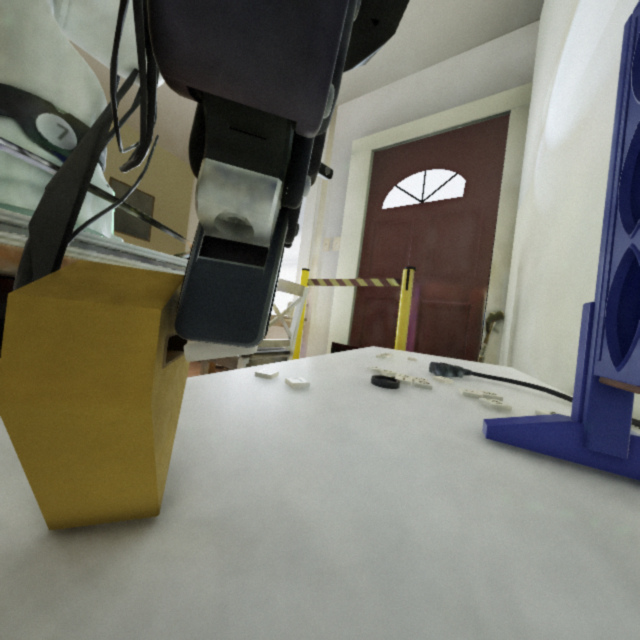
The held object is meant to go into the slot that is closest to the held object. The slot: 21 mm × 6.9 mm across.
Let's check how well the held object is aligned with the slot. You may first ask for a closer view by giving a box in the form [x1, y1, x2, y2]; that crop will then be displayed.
[120, 300, 220, 400]
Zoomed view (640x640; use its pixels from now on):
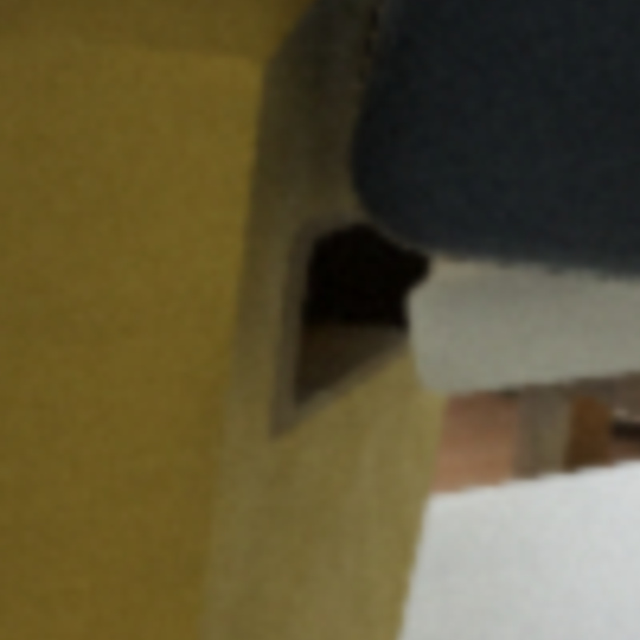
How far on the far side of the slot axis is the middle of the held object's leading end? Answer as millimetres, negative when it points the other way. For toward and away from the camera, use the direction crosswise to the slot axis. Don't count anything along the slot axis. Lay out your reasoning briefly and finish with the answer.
Leading end at (472, 287), slot at (375, 289)
Gap along the axis ≈ 4.0 mm
Pushed straight in, it lands at (375, 281)
Its miss has a component of 1.4 px towards the camera
Scale that way ≈ 5.7 px/mm
Offset = 1.4 / 5.7 = 0.2 mm
Final answer: -0.2
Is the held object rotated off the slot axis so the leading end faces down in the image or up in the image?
Down
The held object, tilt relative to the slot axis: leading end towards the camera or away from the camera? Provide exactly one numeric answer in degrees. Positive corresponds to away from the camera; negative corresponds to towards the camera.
8
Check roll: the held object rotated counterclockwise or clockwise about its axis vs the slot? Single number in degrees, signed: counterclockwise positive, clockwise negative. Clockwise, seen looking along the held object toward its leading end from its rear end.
8
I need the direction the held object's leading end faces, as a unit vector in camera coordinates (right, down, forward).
[-0.98, 0.10, -0.20]
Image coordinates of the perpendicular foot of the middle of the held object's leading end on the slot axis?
(472, 296)
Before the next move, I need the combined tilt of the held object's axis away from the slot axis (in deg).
13°
